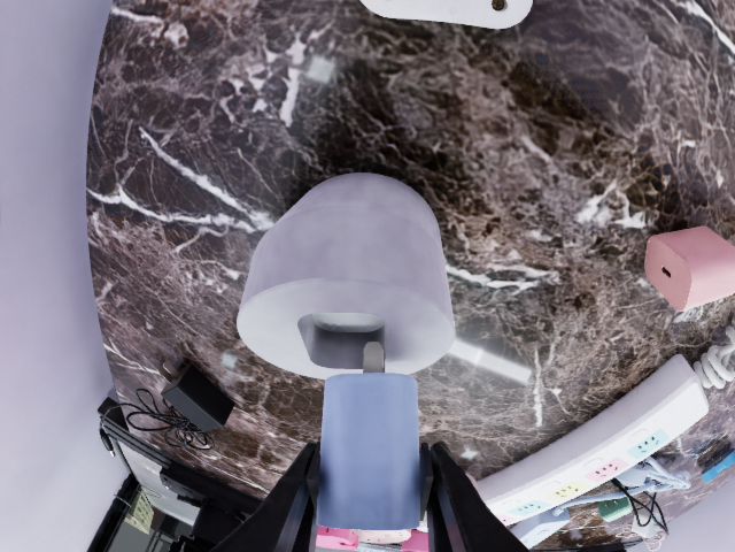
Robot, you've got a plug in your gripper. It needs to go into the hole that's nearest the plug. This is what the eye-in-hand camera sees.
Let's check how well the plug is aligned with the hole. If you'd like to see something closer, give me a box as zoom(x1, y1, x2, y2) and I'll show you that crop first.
zoom(220, 252, 520, 552)
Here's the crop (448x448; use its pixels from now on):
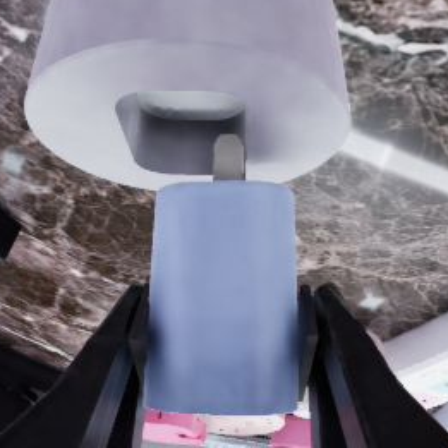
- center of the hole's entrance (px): (186, 139)
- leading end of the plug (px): (230, 146)
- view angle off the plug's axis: 66.2°
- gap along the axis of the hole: 1 mm
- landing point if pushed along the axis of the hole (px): (230, 141)
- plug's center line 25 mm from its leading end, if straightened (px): (230, 251)
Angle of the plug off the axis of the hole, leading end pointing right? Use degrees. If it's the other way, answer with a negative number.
0.5
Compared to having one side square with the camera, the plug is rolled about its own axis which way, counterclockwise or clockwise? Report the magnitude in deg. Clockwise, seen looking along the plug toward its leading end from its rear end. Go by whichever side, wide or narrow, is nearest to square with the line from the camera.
5.0° counterclockwise
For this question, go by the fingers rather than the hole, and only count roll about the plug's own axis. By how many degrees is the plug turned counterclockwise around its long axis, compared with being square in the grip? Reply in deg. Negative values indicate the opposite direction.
5.3
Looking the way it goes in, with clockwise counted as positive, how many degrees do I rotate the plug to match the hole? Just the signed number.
+5.5
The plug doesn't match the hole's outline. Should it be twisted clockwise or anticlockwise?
clockwise
